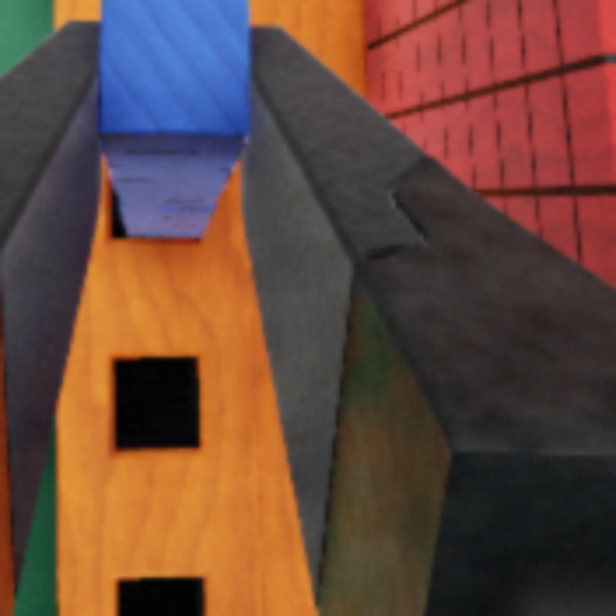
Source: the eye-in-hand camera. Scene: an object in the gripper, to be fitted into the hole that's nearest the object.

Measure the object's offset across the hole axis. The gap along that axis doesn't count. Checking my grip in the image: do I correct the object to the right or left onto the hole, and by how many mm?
Left, 2 mm
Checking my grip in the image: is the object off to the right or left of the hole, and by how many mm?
Right, 2 mm
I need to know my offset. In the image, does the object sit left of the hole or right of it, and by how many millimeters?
Right of it, 2 mm
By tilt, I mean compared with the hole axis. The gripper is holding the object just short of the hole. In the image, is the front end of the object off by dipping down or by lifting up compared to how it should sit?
down
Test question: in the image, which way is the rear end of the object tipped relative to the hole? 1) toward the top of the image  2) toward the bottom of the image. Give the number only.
1
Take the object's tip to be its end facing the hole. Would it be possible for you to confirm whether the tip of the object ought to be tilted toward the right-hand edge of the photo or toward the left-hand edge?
It ought to be tilted toward the left-hand edge.
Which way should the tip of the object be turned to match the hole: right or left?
Left
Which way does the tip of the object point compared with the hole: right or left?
Right
